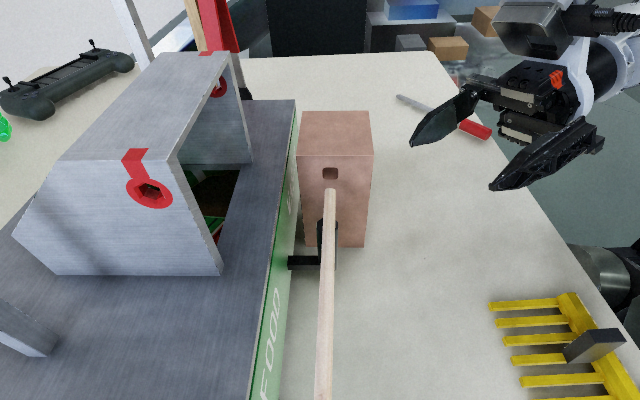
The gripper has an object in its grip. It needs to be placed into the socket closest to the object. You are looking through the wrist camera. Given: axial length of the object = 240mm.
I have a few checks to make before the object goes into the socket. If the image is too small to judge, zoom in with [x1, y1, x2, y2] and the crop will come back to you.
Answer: [260, 150, 360, 250]
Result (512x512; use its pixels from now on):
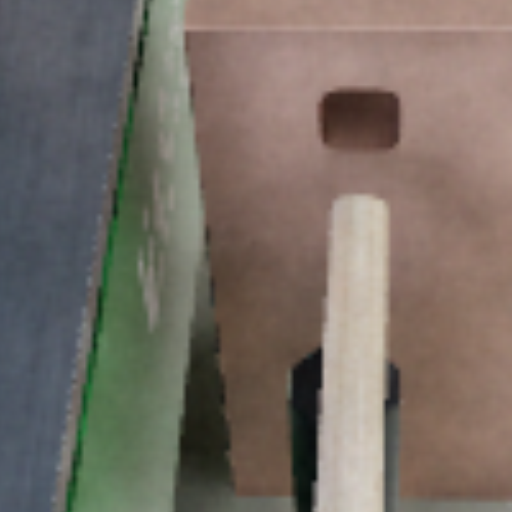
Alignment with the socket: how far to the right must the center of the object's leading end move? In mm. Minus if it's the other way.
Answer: 0
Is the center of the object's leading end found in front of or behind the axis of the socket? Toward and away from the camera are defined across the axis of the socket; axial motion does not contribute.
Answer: in front
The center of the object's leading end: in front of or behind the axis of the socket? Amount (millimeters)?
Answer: 2 mm in front
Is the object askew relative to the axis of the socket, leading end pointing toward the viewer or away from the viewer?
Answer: away
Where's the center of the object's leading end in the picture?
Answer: [359, 215]
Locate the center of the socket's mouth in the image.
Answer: [360, 120]
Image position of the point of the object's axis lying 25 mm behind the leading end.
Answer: [355, 337]
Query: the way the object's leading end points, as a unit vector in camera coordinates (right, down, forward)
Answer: [0.05, -0.64, 0.77]
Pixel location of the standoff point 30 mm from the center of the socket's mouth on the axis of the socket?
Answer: [356, 263]
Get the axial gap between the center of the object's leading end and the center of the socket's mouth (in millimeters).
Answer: 22
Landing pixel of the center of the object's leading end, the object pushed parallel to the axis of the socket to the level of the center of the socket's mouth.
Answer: [362, 112]
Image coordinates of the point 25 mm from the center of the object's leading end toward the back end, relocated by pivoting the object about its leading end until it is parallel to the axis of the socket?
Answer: [356, 350]
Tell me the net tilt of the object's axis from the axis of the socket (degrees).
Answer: 6
